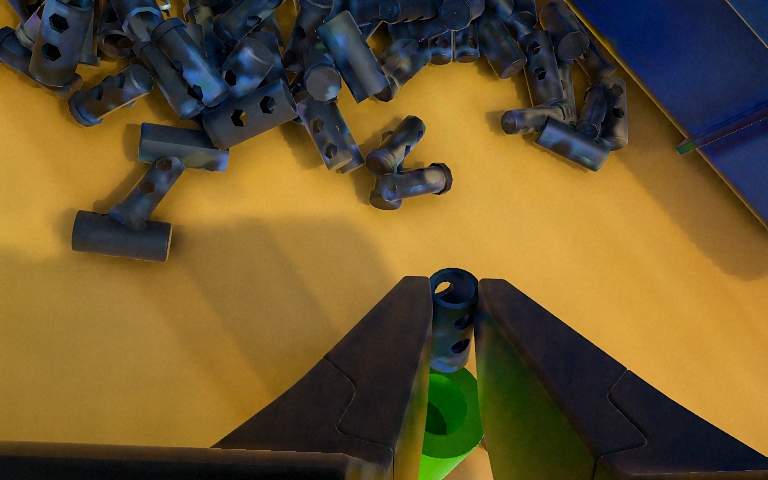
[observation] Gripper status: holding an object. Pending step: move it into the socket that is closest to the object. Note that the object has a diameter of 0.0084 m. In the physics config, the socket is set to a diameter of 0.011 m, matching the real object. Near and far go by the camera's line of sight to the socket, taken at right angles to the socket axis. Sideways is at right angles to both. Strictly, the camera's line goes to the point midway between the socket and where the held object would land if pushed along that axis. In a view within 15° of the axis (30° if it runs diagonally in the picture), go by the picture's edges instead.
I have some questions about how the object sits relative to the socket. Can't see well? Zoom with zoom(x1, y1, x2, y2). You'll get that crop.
zoom(270, 190, 540, 460)
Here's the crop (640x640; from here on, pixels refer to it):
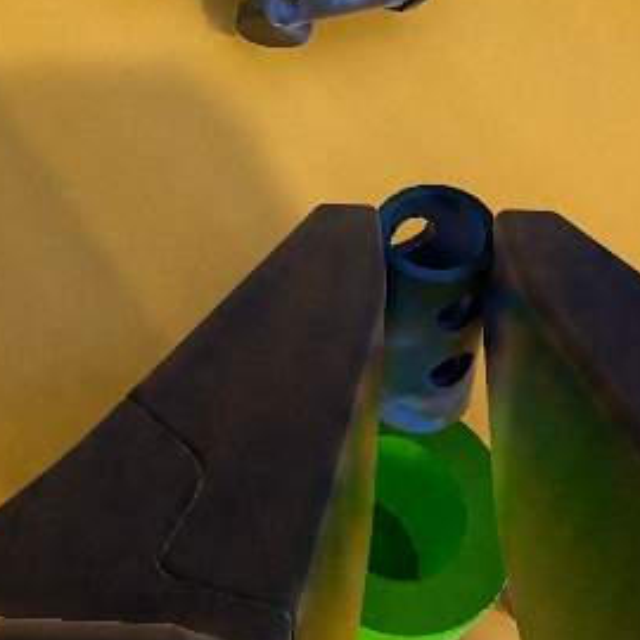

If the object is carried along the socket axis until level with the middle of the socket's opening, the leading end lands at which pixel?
(406, 401)

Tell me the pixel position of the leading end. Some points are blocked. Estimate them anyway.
(416, 387)

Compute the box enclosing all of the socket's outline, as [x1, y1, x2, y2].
[321, 436, 466, 581]

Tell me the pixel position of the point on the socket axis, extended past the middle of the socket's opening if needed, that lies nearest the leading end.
(405, 493)

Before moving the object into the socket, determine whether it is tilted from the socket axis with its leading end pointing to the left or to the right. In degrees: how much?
right, 16.0 degrees

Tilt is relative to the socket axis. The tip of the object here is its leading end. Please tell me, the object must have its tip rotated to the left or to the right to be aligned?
To the left.

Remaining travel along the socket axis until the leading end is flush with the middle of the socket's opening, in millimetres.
2.5 mm

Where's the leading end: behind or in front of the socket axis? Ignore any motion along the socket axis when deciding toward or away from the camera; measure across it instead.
behind

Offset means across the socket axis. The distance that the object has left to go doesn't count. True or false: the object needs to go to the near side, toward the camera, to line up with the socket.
True

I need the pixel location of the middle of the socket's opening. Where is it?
(394, 506)

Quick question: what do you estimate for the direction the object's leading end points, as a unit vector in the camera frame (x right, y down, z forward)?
[-0.01, 0.70, 0.72]
